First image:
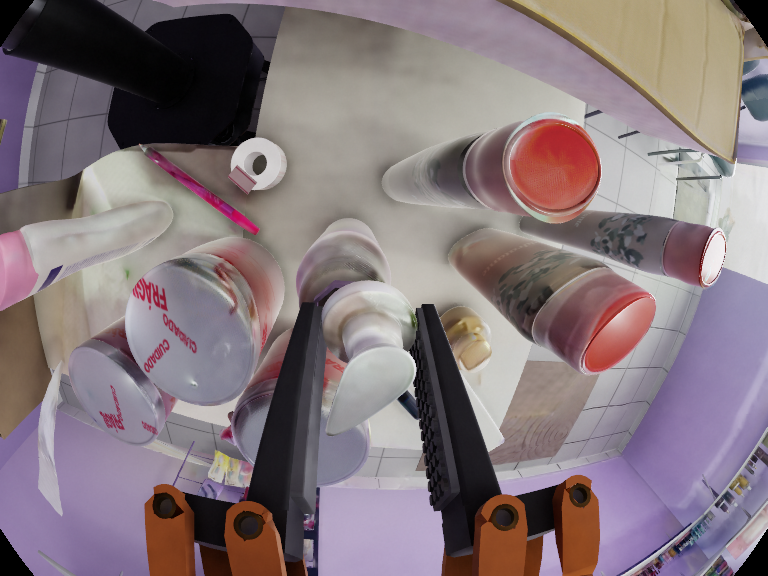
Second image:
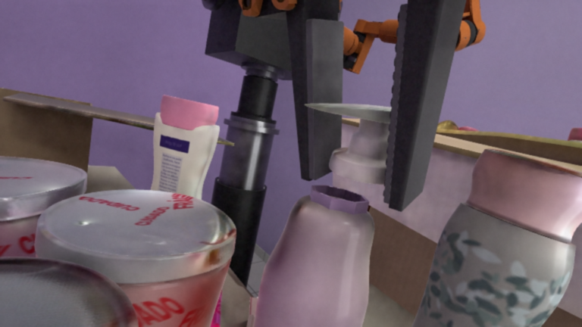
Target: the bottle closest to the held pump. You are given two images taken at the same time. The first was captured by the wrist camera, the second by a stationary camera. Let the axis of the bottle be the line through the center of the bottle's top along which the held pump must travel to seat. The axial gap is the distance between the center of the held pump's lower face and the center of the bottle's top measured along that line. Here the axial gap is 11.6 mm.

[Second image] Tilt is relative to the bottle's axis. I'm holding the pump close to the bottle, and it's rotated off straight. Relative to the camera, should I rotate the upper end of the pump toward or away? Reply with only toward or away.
away
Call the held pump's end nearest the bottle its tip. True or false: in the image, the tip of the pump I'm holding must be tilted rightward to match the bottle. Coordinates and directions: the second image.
False
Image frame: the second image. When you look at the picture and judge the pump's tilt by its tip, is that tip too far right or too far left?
The tip is too far right.
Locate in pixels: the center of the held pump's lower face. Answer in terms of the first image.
(367, 320)
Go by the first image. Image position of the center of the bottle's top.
(345, 316)
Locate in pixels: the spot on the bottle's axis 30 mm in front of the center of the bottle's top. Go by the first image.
(345, 356)
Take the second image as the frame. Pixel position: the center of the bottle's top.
(339, 192)
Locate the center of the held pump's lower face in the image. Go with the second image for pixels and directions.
(364, 172)
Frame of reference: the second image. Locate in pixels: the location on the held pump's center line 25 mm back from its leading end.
(374, 114)
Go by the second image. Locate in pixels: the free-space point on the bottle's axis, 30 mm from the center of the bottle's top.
(355, 126)
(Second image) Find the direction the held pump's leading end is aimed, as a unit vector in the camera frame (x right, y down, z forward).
[-0.09, 0.95, 0.29]
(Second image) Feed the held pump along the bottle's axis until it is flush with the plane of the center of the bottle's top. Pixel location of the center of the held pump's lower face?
(357, 197)
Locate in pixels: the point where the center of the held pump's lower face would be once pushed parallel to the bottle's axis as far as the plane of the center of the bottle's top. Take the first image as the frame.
(365, 307)
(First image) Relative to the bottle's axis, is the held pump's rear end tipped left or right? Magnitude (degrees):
0 deg
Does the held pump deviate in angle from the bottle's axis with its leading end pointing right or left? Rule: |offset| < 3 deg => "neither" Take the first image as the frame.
neither
